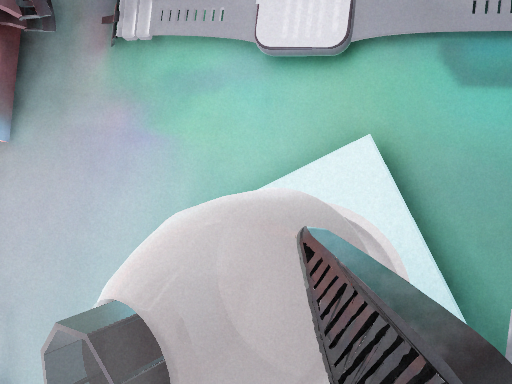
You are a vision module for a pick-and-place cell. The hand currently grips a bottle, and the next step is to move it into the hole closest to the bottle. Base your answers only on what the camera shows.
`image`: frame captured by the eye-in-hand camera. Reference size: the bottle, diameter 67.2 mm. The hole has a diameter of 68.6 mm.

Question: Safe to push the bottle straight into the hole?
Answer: No. Tilt the bottle's tail end 20° right and 10° up in the image, pivoting on its leading end. Shift the bottle 3.2 mm right and 8.3 mm down in the image. Then slide it straight in.
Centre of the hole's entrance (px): (307, 300)
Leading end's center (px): (289, 282)
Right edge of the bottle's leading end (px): (382, 298)
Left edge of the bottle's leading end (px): (218, 270)
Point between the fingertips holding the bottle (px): (222, 255)
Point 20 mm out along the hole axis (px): (296, 309)
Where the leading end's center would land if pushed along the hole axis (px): (298, 277)
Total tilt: 23°
